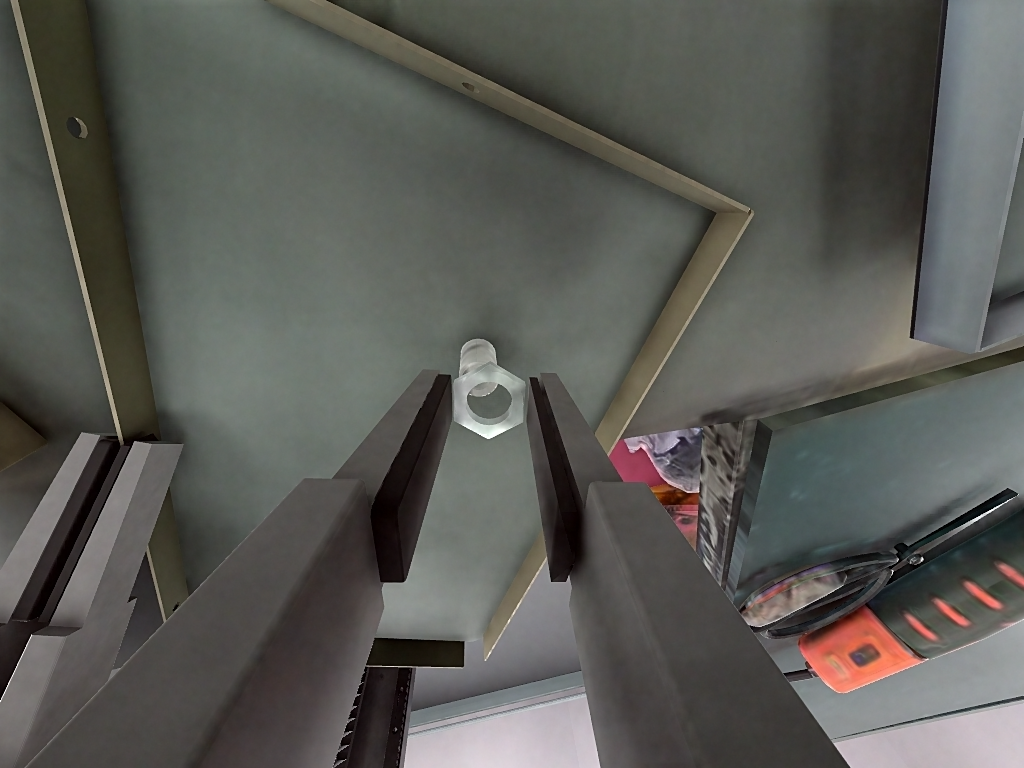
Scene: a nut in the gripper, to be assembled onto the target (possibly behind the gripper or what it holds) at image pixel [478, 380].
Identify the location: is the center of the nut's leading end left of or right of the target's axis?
Right
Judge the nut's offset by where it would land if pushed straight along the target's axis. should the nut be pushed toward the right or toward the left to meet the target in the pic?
toward the left
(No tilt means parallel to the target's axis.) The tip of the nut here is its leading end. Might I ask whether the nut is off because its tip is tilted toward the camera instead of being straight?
No
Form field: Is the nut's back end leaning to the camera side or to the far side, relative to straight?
The back end leans 10° to the camera side.
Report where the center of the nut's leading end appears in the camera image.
x=489, y=398
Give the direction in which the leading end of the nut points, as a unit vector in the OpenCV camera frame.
[-0.05, -0.34, 0.94]
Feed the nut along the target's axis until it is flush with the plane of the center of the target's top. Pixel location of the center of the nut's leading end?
x=488, y=381
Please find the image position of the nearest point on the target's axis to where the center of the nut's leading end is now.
x=479, y=397
